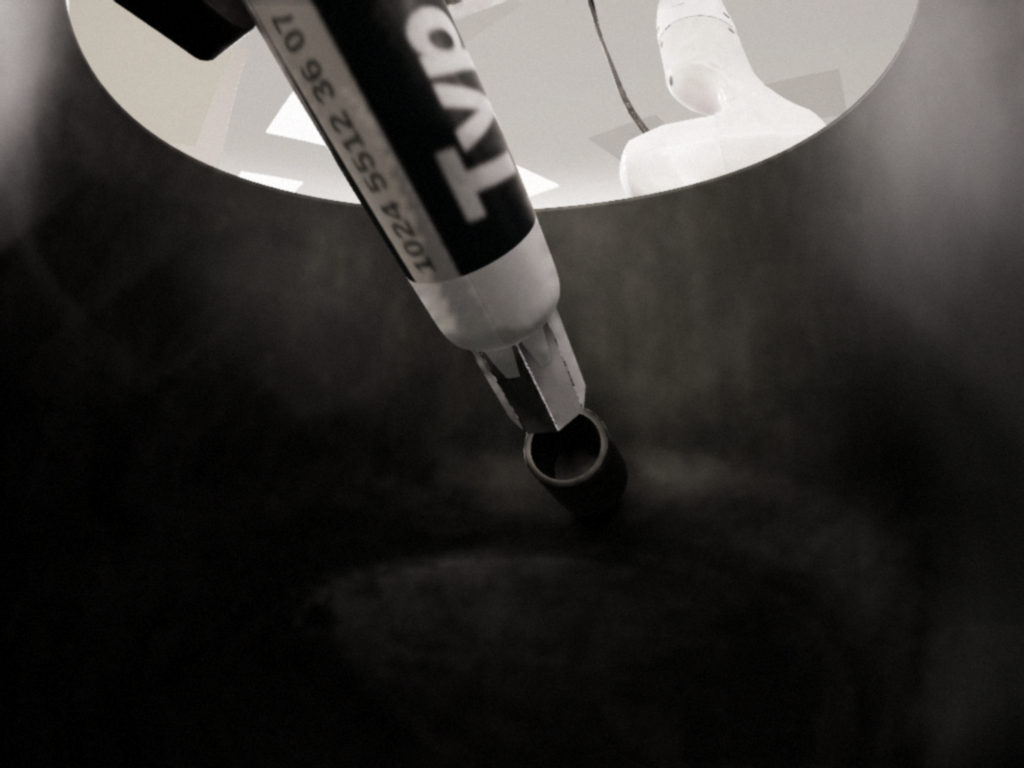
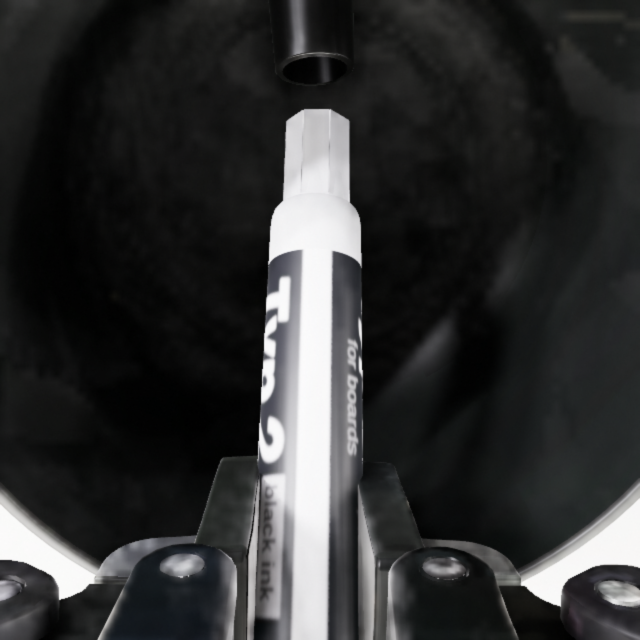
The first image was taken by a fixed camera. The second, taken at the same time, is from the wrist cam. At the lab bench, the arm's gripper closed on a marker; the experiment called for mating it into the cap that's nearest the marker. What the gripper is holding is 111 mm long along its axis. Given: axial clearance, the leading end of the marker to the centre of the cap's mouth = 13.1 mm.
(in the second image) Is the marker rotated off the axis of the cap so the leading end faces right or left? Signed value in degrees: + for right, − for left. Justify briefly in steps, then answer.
Leading end at (318, 128)
50 mm back along its center line: (312, 372)
If it were straight, that would be at (333, 381)
The difference has a component of 18.8 px left
At about 5.46 px/mm, that's 18.8 / 5.46 = 3.4 mm
Its back end leans asin(3.4 / 50) = 4° that way, so its leading end points right
Answer: 4

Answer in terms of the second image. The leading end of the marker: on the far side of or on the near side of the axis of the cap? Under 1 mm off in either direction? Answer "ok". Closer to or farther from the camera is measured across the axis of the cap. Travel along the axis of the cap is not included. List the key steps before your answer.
The second image: leading end at (318, 128), cap at (314, 70)
The first image: leading end at (547, 401), cap at (565, 445)
Let g be the gap along the axis, d the offset away from the second image's camera, and s the offset to the right in the second image
s ≈ 0.0 mm
In the second image it looks 10.8 mm out along the axis: 0.92 g + 0.39 d = 10.8
In the first image it looks 7.2 mm out along the axis: 0.38 g - 0.74 d - 0.56 s = 7.2
Solving: g = 13.0 mm, d = -3.0 mm
Answer: near side

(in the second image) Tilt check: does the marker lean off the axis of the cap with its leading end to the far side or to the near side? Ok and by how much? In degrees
far side, 16°

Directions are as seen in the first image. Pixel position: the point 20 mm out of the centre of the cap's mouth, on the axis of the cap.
(533, 402)

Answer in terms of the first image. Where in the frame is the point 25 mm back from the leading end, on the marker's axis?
(485, 274)

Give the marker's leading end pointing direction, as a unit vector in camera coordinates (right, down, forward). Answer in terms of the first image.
[0.36, 0.65, 0.67]

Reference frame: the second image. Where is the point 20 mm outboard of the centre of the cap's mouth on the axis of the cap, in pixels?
(320, 167)

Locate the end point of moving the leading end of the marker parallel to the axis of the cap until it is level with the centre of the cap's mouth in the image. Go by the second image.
(314, 64)

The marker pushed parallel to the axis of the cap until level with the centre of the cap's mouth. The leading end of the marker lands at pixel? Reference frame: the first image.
(565, 429)
